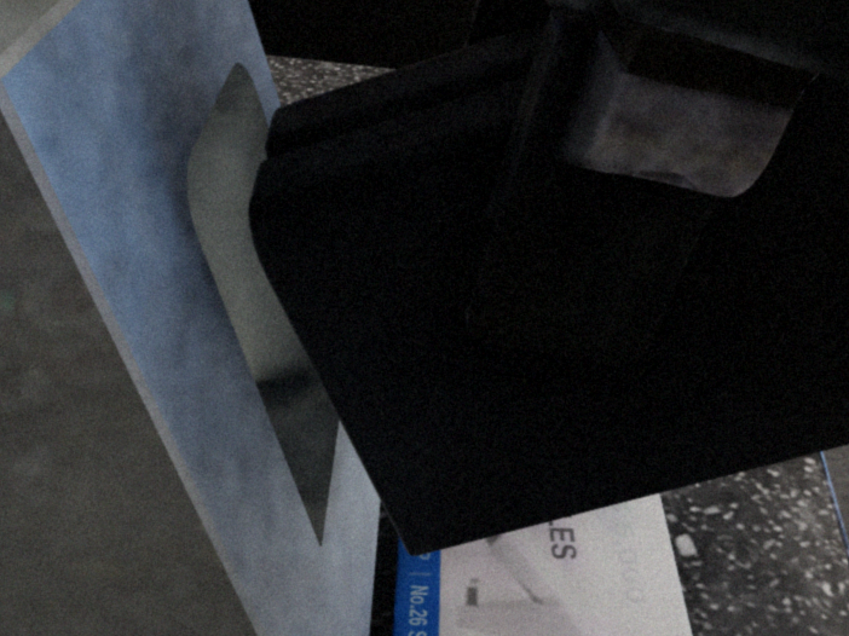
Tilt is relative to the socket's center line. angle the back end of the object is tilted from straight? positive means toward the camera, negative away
+2°

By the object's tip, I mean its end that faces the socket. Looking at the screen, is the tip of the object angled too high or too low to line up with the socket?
Too low

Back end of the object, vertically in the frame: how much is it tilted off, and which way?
7°, up

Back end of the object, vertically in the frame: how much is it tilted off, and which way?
7°, up

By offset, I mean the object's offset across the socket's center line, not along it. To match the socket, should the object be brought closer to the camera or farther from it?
Closer

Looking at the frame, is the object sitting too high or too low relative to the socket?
Too low
